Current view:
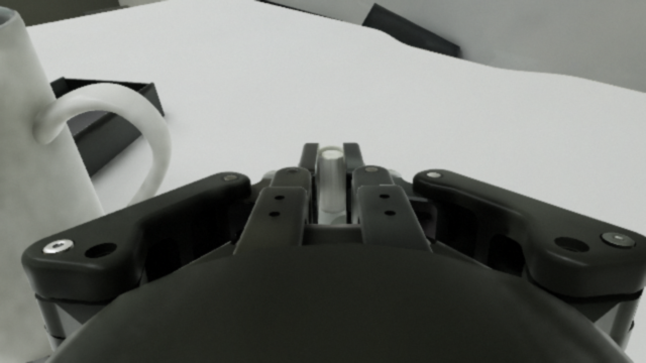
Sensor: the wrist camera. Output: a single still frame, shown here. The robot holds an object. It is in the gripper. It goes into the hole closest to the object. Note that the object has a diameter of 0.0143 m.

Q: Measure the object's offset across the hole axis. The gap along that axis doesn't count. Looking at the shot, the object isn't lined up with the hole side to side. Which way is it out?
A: Left
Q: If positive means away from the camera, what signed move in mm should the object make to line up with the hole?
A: -2.5 mm
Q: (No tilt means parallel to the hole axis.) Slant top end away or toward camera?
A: toward
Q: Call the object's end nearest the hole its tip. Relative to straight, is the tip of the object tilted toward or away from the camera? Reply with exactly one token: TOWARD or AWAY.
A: TOWARD
